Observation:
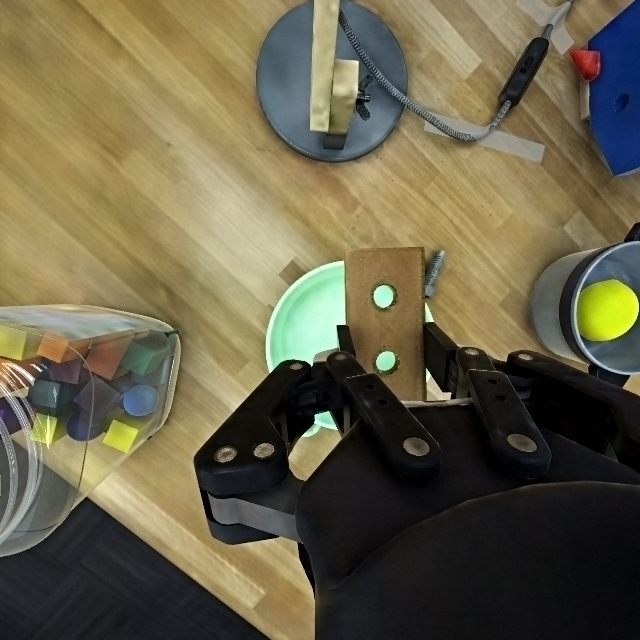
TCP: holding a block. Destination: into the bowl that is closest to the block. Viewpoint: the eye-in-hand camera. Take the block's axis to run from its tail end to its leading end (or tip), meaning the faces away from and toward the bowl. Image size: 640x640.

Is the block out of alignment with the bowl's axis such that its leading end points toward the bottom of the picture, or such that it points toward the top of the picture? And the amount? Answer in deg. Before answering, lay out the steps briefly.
Leading end at [383, 329]
10 mm back along its center line: [386, 330]
If it were straight, that would be at [387, 331]
The difference has a component of 0.7 px toward the top of the picture
At about 1.84 px/mm, that's 0.7 / 1.84 = 0.4 mm
Its tail end leans asin(0.4 / 10) = 2° that way, so its leading end points toward the bottom of the picture
Answer: Down, 2°

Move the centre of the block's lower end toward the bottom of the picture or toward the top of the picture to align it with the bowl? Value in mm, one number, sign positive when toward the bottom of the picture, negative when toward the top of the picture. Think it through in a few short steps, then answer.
Leading end at [383, 329], bowl at [352, 347]
Gap along the axis ≈ 95.9 mm
Pushed straight in, it lands at [354, 316]
Its miss has a component of 31.4 px toward the top of the picture
Scale that way ≈ 1.11 px/mm
Offset = 31.4 / 1.11 = 28.3 mm
Answer: 28.3
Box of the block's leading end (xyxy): [343, 249, 421, 406]
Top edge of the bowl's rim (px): [353, 264]
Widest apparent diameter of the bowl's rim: 165 px
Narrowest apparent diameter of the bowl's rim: 160 px
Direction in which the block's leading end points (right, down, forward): [0.01, -0.05, 1.00]
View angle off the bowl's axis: 14°
